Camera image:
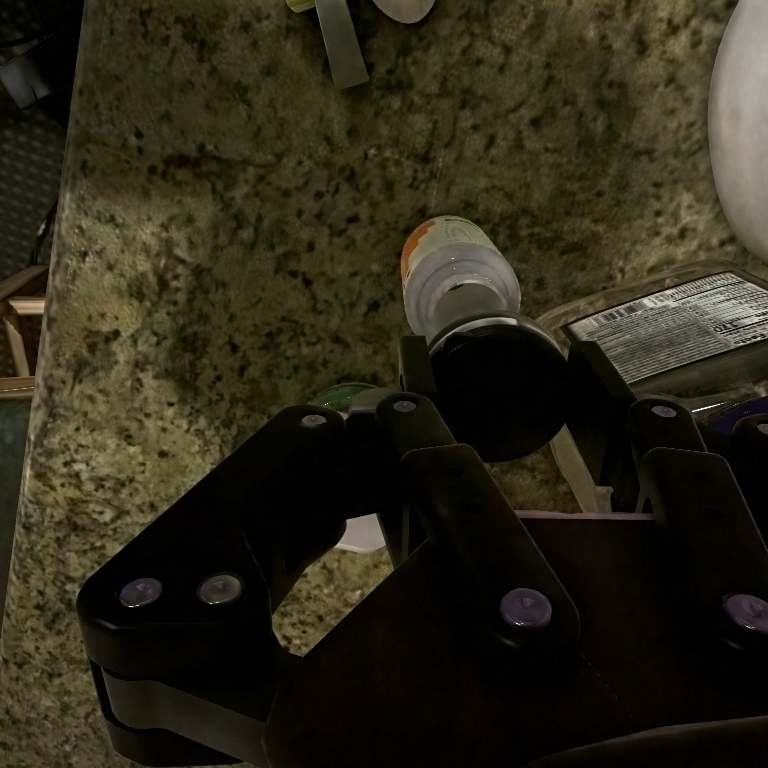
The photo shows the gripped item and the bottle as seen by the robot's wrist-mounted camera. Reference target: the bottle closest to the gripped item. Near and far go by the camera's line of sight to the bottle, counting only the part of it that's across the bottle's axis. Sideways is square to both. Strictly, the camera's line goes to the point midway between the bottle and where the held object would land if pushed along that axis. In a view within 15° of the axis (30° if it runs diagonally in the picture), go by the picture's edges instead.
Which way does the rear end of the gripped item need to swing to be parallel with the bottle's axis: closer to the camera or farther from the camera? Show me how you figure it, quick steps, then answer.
If it were straight, the gripped item would be seen about 25° from end-on
It's seen about 29° from end-on
Its rear end leans 29 - 25 = 4° farther from the camera, so its leading end points closer to the camera
=> closer

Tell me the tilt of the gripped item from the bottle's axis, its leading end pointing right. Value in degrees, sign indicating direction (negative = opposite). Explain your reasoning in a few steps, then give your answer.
Leading end at x=489, y=376
10 mm back along its center line: x=494, y=394
If it were straight, that would be at x=495, y=391
The difference has a component of 1.8 px left
At about 3.85 px/mm, that's 1.8 / 3.85 = 0.5 mm
Its rear end leans asin(0.5 / 10) = 3° that way, so its leading end points right
=> 3

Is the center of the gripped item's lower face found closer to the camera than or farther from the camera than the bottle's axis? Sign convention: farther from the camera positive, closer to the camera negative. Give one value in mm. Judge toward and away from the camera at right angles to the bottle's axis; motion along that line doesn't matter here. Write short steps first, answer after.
Leading end at x=489, y=376, bottle at x=469, y=318
Gap along the axis ≈ 78.0 mm
Pushed straight on, it lands at x=459, y=298
Its miss has a component of 22.4 px closer to the camera
Scale that way ≈ 2.41 px/mm
Offset = 22.4 / 2.41 = 9.3 mm
=> -9.3
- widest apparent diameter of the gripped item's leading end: 146 px
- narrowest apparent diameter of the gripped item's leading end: 126 px
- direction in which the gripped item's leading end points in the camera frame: [0.02, -0.47, 0.88]
